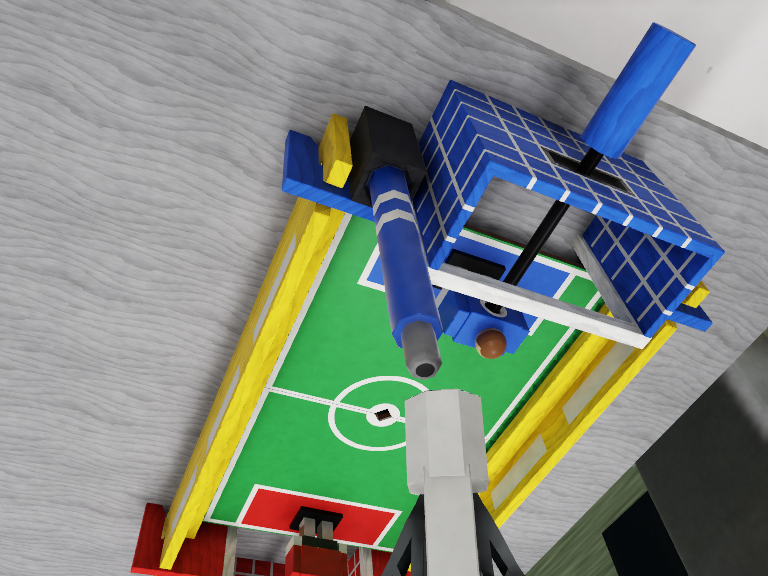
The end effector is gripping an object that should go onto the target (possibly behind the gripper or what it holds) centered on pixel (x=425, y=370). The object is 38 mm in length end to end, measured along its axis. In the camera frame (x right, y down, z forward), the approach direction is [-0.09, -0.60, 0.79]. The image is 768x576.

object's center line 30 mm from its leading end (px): [452, 551]
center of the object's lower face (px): [442, 403]

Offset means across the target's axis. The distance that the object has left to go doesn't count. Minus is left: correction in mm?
-2 mm

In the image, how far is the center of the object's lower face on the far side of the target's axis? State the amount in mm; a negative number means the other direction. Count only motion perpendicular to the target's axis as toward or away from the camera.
-1

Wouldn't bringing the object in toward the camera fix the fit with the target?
No
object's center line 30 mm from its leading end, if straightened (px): [470, 528]
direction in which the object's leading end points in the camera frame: [-0.01, -0.85, 0.52]
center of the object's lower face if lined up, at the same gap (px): [433, 410]
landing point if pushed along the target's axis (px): [434, 363]

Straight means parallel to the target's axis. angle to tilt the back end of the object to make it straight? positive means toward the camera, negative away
+20.3°
